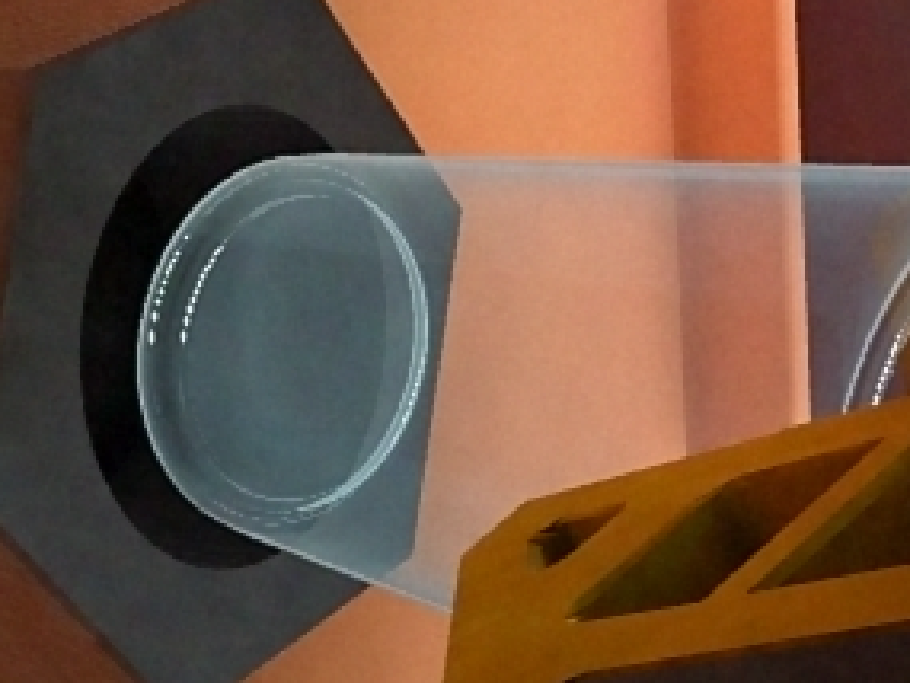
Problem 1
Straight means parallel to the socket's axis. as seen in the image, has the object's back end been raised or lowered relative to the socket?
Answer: it's been lowered.
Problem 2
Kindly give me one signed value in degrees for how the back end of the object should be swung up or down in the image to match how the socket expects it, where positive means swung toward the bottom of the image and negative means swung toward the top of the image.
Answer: -4°
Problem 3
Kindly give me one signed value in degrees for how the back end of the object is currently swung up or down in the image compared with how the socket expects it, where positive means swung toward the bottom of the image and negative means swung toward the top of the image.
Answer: +4°
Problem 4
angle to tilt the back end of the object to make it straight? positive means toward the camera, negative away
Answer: -9°
